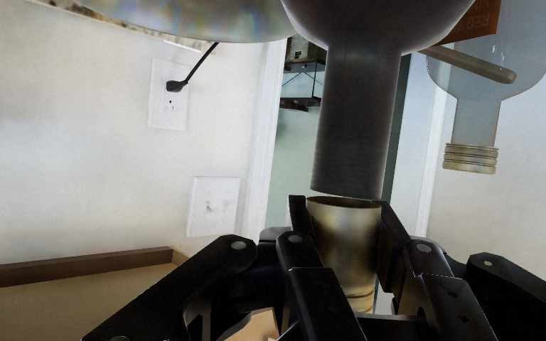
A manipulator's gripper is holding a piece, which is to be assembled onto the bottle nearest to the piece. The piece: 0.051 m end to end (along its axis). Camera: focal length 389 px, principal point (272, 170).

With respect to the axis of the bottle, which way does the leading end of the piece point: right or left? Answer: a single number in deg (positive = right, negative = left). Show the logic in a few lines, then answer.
Leading end at (343, 201)
20 mm back along its center line: (338, 250)
If it were straight, that would be at (336, 249)
The difference has a component of 2.0 px right
At about 2.5 px/mm, that's 2.0 / 2.5 = 0.8 mm
Its tail end leans asin(0.8 / 20) = 2° that way, so its leading end points left
Final answer: -2
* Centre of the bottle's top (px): (344, 192)
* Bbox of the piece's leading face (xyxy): [306, 195, 381, 208]
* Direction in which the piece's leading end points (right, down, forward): [0.08, -0.99, -0.06]
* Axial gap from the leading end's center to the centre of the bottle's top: 3.3 mm
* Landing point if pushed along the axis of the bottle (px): (344, 193)
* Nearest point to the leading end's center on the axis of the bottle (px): (343, 200)
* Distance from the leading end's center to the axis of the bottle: 2.2 mm
